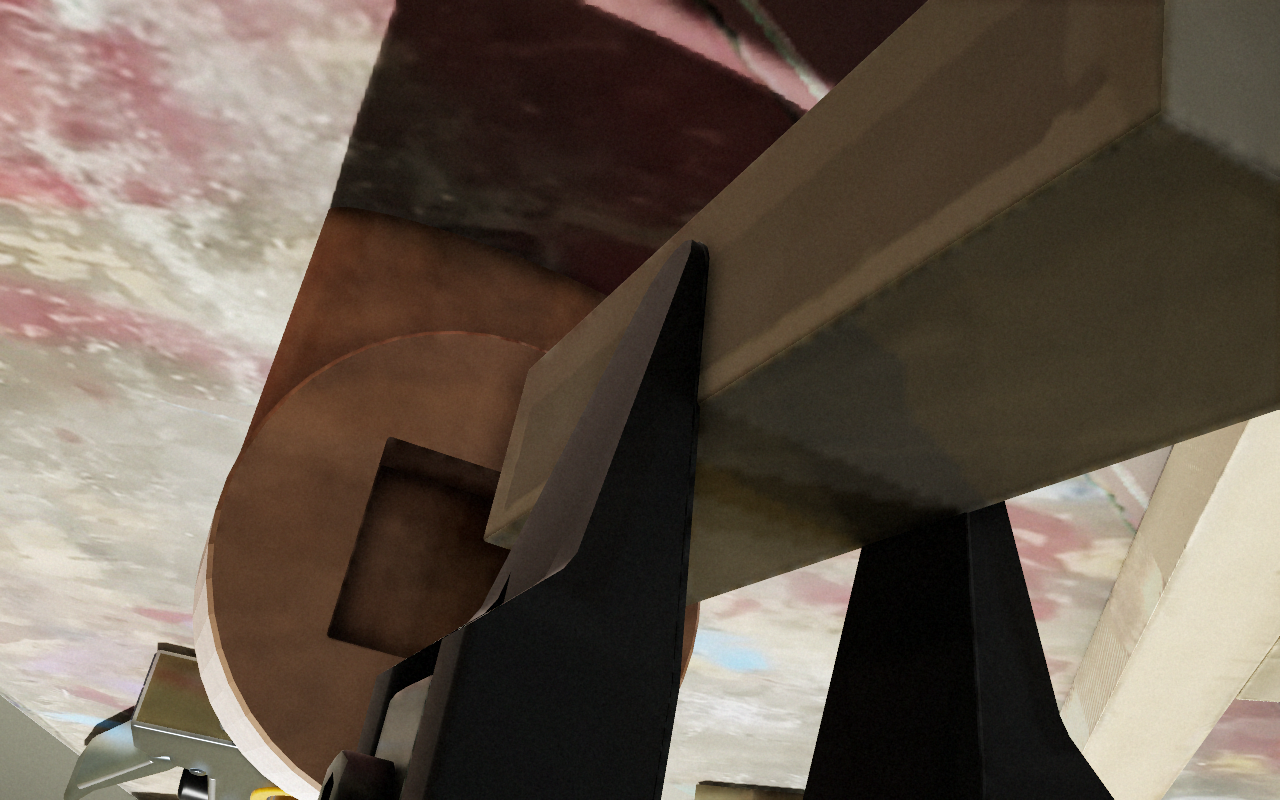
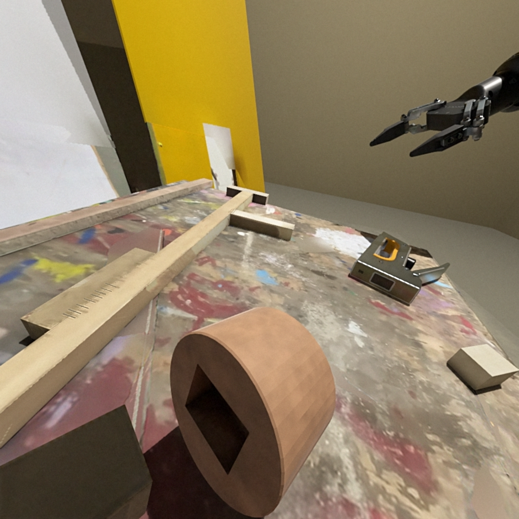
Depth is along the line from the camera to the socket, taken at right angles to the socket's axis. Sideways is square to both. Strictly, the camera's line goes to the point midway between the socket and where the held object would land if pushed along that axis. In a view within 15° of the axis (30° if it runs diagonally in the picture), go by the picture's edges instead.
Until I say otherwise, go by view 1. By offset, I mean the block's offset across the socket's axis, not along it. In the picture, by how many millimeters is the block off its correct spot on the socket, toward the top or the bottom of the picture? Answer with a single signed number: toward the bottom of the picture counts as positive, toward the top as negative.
-5.4 mm
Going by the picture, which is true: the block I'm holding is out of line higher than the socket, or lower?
higher
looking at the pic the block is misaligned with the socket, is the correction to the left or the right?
to the left
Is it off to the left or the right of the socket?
right
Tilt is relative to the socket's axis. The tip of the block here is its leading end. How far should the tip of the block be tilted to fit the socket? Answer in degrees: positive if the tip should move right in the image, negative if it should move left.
+3.3°
